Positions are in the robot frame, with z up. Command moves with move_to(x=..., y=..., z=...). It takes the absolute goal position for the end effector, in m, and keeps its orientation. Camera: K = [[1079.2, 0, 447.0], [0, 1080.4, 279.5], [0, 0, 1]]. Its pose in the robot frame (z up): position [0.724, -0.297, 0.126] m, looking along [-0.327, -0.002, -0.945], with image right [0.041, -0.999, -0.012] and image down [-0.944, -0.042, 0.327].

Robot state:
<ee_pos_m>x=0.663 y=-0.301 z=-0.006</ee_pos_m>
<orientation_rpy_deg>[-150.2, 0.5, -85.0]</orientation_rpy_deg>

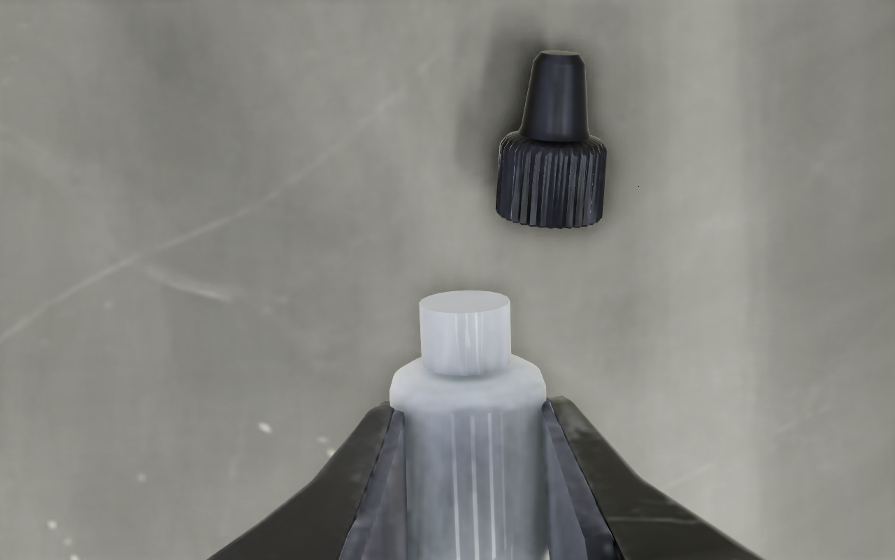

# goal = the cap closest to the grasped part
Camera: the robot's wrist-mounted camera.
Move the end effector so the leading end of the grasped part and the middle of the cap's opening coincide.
move_to(x=0.669, y=-0.313, z=-0.028)

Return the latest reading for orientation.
[-150.2, 0.5, -85.0]

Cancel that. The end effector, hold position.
move_to(x=0.663, y=-0.301, z=-0.006)
